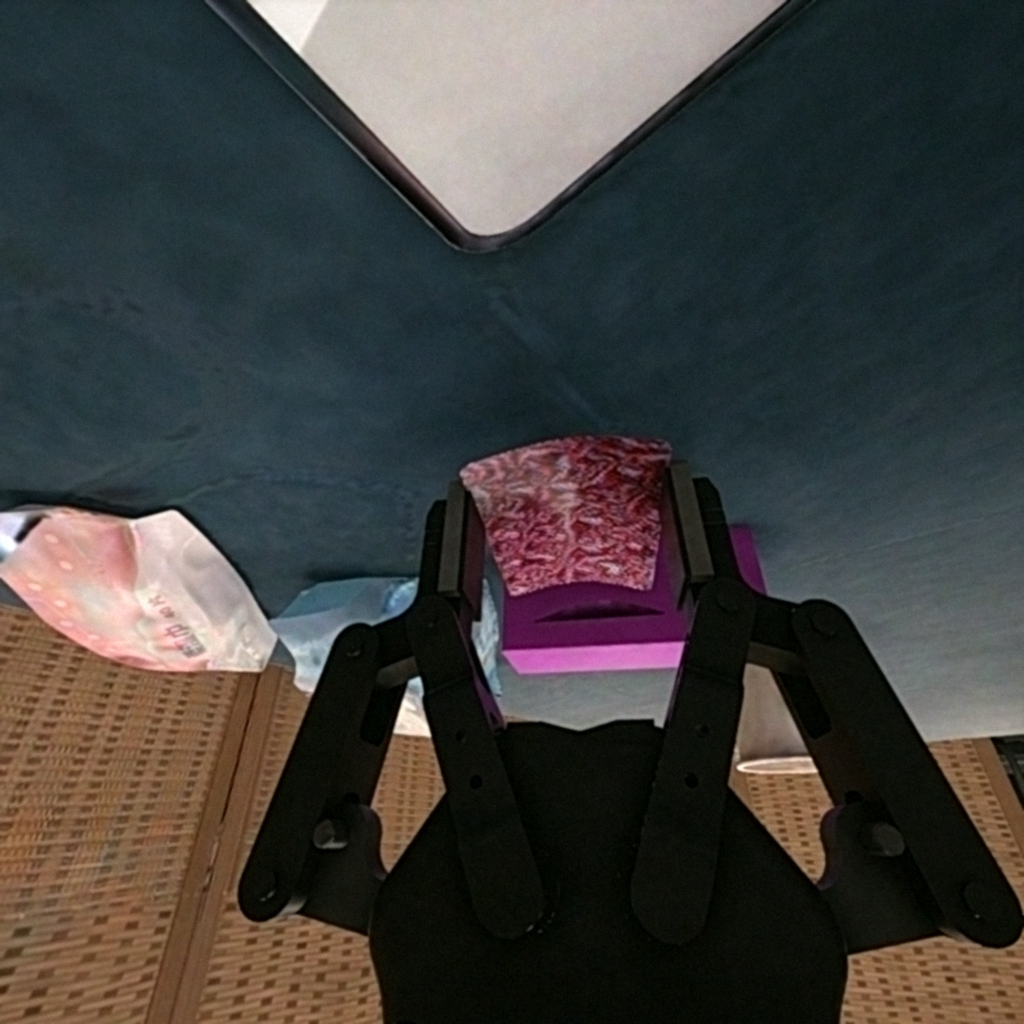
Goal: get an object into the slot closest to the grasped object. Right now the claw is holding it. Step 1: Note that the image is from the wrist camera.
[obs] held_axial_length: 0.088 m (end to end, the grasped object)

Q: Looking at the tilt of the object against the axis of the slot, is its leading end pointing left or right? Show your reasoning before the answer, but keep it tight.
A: Leading end at (579, 587)
50 mm back along its center line: (571, 522)
If it were straight, that would be at (561, 524)
The difference has a component of 10.0 px right
At about 3.11 px/mm, that's 10.0 / 3.11 = 3.2 mm
Its rear end leans asin(3.2 / 50) = 4° that way, so its leading end points left
Final answer: left
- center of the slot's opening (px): (597, 609)
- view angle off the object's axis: 25°
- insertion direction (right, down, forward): [0.23, 0.53, 0.82]
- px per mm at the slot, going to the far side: 2.1
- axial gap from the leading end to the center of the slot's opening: 30.9 mm
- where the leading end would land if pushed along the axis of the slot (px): (587, 614)
